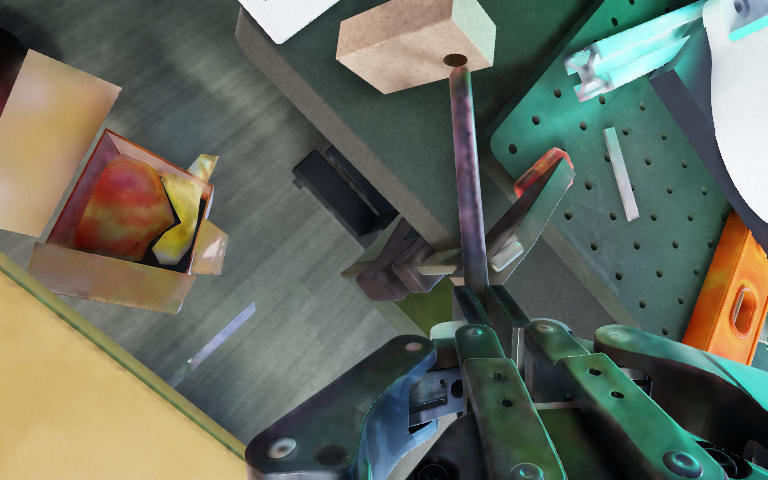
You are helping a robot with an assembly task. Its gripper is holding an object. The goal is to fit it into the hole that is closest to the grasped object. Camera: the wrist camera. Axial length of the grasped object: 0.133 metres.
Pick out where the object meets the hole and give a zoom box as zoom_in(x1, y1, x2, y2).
zoom_in(410, 50, 520, 160)
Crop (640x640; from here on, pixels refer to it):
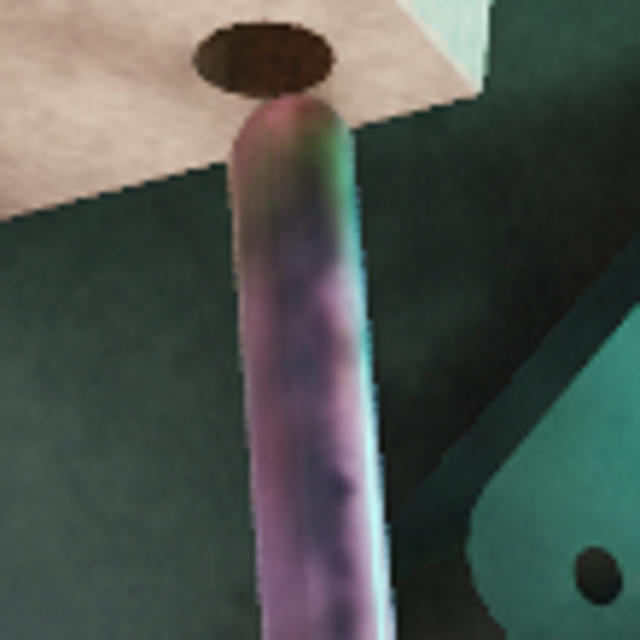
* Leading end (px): (288, 122)
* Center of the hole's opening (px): (263, 60)
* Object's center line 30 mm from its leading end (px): (317, 485)
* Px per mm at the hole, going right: 13.6
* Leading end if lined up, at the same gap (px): (261, 88)
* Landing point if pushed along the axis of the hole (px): (291, 94)
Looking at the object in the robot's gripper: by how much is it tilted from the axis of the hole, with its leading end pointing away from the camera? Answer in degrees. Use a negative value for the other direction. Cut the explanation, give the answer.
3.9
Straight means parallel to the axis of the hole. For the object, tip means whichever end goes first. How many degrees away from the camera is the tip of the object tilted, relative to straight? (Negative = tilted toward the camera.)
3.9°
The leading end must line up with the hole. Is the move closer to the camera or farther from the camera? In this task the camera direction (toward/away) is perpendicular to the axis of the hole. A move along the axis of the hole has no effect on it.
Closer
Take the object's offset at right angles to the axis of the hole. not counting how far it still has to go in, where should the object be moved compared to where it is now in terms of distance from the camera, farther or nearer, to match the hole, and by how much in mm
nearer, 4.4 mm
